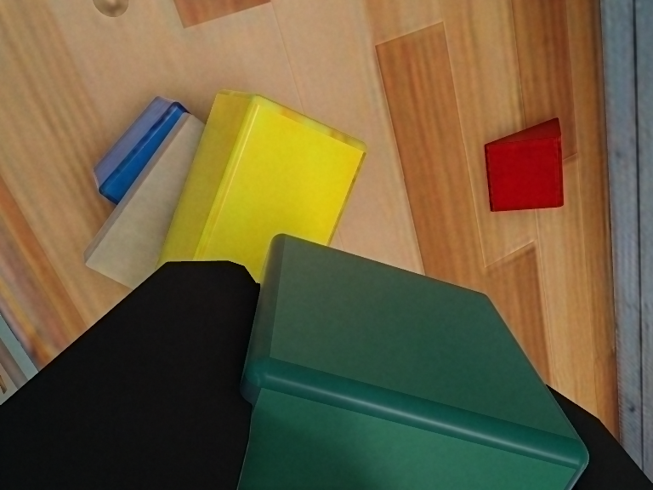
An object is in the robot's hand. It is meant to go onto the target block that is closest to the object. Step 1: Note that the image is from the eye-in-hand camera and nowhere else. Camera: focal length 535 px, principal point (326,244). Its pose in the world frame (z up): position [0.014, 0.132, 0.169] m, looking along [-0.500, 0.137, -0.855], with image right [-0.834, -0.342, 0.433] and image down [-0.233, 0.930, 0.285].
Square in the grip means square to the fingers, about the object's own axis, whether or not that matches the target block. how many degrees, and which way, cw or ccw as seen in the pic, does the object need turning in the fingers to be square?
3° cw

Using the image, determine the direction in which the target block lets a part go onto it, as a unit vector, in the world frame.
[0.00, 0.00, -1.00]

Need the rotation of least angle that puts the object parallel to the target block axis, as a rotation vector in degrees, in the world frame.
[13, -21, 0]

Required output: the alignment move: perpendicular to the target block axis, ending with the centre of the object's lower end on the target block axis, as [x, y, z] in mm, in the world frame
[-2.9, -0.7, 0.0]

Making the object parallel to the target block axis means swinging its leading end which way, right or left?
left

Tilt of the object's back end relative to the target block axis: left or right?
left

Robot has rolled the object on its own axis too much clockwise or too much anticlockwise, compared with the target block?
anticlockwise

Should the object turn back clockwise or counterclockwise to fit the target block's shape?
clockwise

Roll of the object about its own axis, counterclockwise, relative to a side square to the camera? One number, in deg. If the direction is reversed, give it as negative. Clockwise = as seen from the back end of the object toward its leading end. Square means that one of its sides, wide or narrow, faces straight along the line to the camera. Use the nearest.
-24

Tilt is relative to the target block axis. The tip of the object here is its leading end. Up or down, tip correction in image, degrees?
Down 3°

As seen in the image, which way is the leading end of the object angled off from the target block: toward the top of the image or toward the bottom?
top

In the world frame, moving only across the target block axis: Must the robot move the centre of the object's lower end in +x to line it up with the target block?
no

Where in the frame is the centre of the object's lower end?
(348,352)

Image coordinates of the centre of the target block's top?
(265,257)

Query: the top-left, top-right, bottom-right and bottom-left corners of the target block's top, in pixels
(256,92), (372,145), (273,393), (152,377)

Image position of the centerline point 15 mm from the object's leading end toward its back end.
(356,427)

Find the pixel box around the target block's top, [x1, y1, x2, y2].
[152, 92, 372, 393]

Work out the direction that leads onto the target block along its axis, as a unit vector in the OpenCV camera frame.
[-0.43, -0.28, 0.86]

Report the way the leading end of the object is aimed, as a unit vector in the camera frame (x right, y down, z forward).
[-0.02, -0.37, 0.93]

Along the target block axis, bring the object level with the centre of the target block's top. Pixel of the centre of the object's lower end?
(251,258)
